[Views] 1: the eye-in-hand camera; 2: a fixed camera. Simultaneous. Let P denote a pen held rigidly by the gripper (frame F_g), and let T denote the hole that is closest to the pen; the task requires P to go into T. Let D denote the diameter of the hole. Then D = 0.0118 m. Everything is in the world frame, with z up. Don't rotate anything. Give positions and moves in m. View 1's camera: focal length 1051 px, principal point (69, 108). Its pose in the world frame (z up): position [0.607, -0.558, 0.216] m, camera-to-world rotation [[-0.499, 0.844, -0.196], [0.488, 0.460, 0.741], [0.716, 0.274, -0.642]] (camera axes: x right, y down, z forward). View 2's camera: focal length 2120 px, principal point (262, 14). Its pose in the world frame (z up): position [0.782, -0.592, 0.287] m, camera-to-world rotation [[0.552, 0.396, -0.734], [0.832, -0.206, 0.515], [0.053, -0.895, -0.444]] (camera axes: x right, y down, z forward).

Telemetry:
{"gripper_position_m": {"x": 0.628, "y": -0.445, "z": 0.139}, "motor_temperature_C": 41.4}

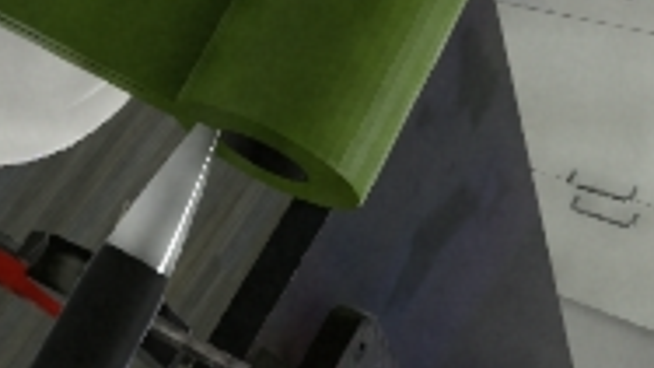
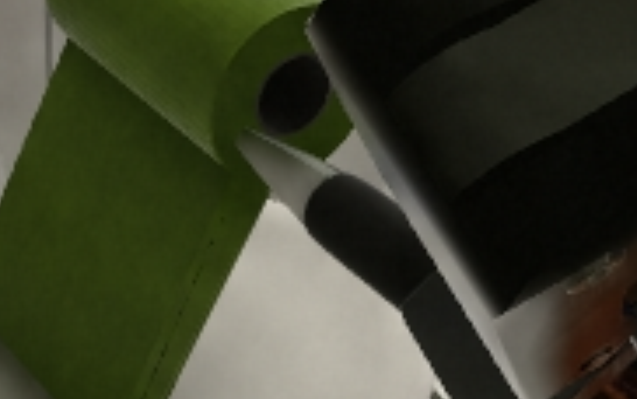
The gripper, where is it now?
{"x": 0.628, "y": -0.445, "z": 0.139}

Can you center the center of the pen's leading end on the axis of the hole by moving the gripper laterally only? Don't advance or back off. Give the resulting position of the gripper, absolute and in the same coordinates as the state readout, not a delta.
{"x": 0.628, "y": -0.436, "z": 0.143}

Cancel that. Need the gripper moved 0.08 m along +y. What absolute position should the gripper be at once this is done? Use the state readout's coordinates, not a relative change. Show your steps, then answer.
Now at {"x": 0.628, "y": -0.445, "z": 0.139}
Move by {"x": 0.000, "y": 0.080, "z": 0.000}
x: 0.628 + 0.000 = 0.628
y: -0.445 + 0.080 = -0.365
z: 0.139 + 0.000 = 0.139
Answer: {"x": 0.628, "y": -0.365, "z": 0.139}
